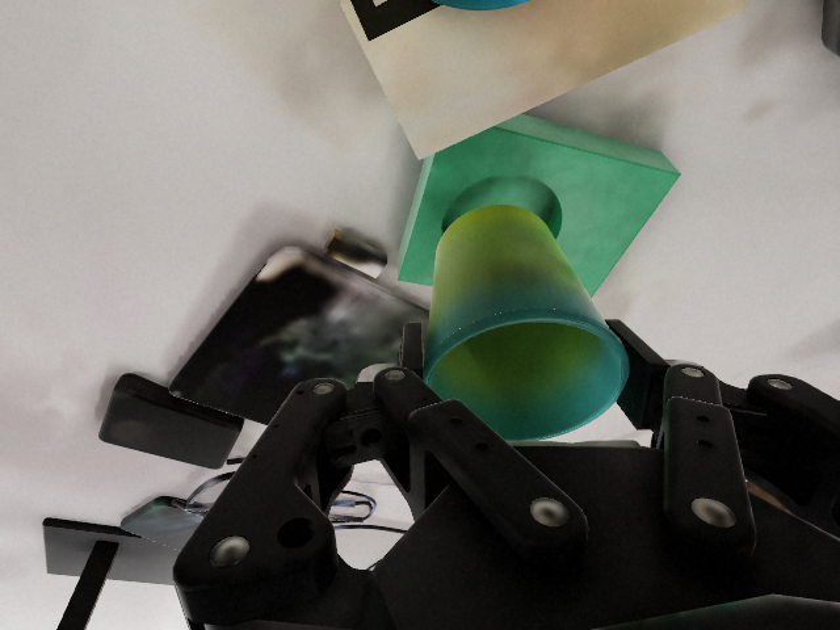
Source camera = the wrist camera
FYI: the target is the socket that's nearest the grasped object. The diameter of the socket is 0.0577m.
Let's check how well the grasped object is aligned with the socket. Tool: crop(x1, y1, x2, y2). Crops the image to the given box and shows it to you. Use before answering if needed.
crop(280, 100, 660, 480)
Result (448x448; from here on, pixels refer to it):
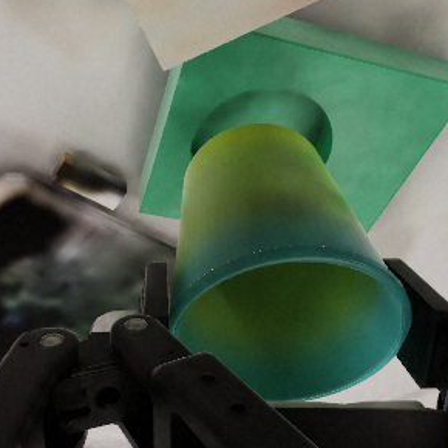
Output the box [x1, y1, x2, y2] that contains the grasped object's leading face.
[184, 121, 320, 231]
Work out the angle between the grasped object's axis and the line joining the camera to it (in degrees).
37°
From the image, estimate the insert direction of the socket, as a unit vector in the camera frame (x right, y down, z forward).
[-0.03, -0.71, 0.70]
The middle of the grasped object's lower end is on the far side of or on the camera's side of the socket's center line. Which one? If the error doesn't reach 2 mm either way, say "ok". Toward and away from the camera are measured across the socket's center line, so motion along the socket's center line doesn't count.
Camera's side
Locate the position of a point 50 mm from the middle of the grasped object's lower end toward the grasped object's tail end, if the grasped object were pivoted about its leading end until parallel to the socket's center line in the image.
(275, 280)
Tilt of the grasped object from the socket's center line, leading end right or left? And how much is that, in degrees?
Right, 1°
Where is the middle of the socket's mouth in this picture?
(260, 152)
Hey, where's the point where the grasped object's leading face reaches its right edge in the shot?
(319, 163)
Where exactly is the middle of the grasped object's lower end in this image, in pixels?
(251, 181)
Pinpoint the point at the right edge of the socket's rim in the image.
(332, 132)
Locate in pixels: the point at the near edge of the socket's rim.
(246, 91)
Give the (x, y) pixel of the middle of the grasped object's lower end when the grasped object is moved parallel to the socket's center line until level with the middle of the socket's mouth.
(244, 149)
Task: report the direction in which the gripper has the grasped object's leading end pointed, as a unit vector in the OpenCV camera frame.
[0.00, -0.69, 0.73]
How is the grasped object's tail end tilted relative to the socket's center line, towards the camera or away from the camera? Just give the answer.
Towards
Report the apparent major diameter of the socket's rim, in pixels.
146 px
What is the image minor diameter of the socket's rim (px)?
115 px
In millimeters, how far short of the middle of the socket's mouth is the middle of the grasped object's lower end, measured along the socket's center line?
21 mm
